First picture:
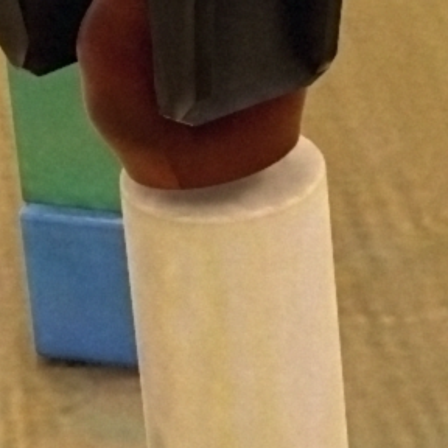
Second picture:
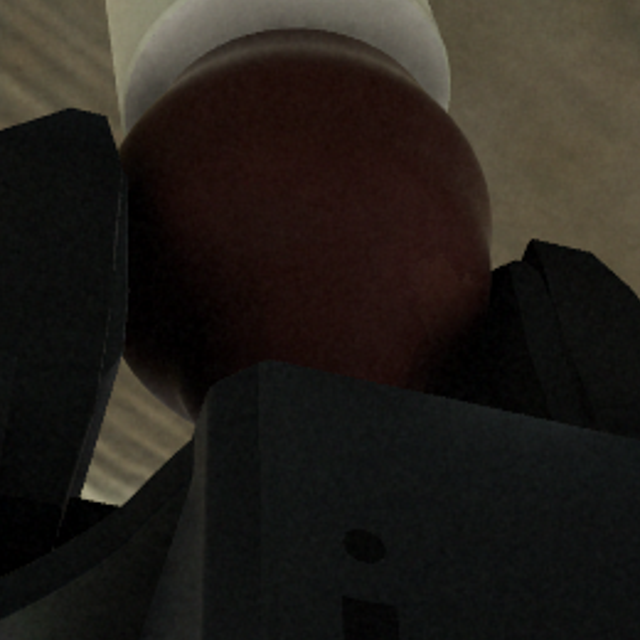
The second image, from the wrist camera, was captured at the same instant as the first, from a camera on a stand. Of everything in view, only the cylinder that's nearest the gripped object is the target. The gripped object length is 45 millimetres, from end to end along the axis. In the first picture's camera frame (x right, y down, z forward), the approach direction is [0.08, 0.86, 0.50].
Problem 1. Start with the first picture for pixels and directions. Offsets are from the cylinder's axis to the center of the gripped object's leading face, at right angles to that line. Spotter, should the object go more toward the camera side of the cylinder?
No
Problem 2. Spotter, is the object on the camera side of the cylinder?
Yes
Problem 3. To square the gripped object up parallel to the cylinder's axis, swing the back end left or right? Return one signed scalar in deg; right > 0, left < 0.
7.0
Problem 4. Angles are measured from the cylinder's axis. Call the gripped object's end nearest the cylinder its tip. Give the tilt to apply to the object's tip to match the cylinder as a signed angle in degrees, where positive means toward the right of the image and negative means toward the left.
-7.0°
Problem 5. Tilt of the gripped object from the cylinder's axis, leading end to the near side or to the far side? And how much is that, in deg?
near side, 4.1 degrees
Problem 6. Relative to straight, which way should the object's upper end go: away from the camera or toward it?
Its upper end should go toward the camera.
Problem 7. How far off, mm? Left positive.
1.1 mm
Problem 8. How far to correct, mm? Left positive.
-1.1 mm
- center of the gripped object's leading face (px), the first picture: (212, 149)
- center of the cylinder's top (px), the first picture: (221, 166)
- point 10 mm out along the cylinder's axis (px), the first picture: (215, 104)
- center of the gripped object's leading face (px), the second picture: (294, 149)
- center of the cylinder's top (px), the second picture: (288, 110)
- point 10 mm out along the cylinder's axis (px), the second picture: (305, 177)
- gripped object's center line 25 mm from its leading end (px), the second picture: (295, 344)
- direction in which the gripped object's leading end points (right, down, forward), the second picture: [0.01, -0.63, 0.78]
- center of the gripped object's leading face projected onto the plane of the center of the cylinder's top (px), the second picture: (289, 126)
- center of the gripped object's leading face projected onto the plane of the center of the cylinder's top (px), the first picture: (214, 172)
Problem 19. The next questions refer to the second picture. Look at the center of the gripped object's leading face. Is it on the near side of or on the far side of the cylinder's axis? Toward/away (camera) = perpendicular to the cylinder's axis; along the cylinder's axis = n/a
far side
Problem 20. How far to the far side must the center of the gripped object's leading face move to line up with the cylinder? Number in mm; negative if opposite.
-1.7
